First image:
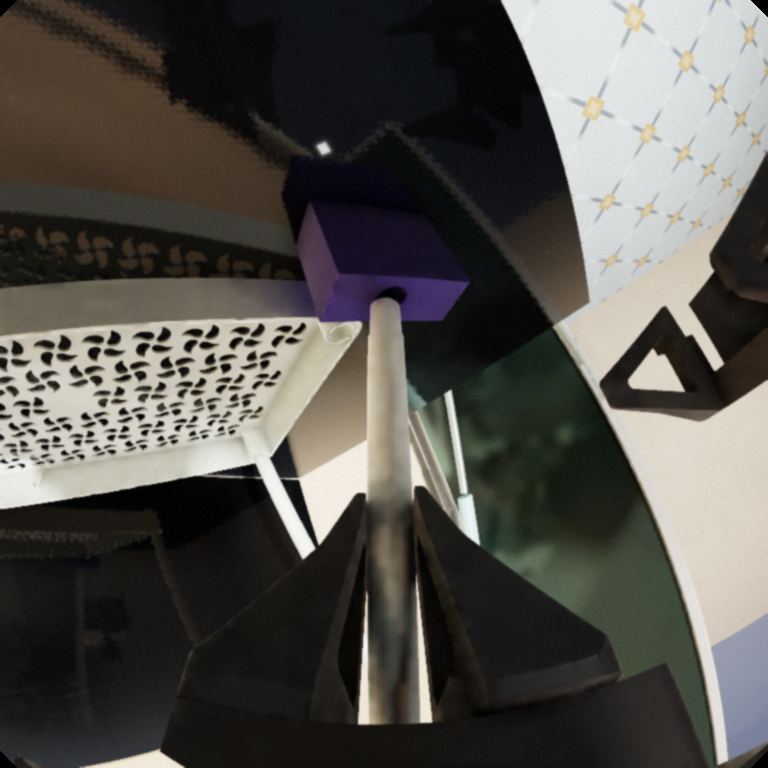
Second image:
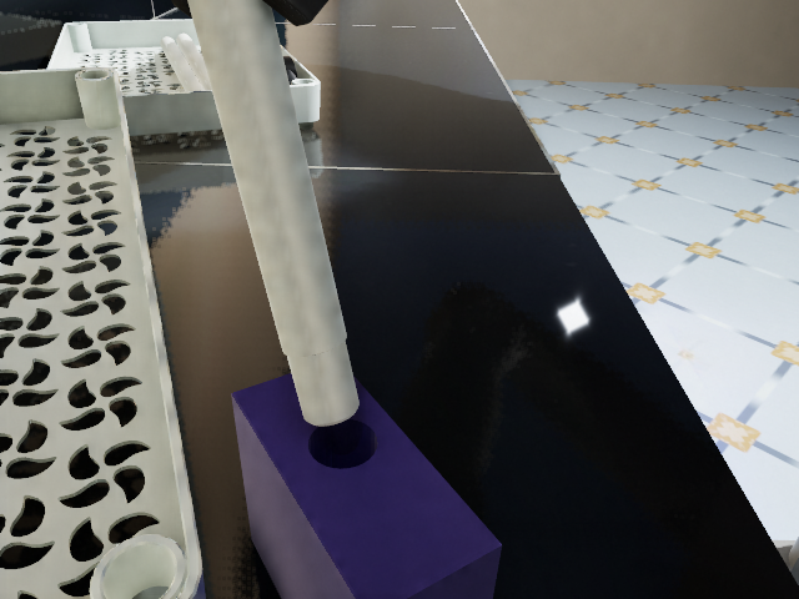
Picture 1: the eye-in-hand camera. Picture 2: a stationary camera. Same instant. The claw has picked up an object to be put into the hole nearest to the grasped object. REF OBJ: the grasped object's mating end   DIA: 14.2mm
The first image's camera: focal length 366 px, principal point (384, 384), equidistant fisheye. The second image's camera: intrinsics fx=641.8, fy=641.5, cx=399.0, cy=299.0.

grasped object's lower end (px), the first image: (384, 306)
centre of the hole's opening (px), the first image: (390, 298)
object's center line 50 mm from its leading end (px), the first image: (387, 411)
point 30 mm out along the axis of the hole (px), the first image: (416, 352)
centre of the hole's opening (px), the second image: (343, 442)
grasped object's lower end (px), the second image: (332, 413)
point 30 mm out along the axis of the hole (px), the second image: (340, 332)
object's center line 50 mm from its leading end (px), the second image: (277, 194)
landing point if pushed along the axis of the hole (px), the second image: (333, 429)
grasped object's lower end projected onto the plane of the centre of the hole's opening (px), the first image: (381, 298)
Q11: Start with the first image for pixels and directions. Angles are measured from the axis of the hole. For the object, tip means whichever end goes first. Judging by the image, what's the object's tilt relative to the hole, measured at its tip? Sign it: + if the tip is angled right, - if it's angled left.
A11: 16.5°
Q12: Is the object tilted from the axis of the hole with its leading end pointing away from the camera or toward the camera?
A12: away
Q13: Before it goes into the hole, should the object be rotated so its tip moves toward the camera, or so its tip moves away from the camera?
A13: It should be rotated so its tip moves toward the camera.
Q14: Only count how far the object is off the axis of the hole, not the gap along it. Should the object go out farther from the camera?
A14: Yes
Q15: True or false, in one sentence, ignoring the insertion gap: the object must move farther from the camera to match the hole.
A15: True, it must move farther from the camera.
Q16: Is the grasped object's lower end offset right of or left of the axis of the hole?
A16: left
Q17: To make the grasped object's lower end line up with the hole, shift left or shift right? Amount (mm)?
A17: right, 3.8 mm
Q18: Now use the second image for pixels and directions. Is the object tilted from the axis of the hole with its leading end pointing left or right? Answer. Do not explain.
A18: right
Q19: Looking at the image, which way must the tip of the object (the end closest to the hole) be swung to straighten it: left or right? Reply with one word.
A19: left
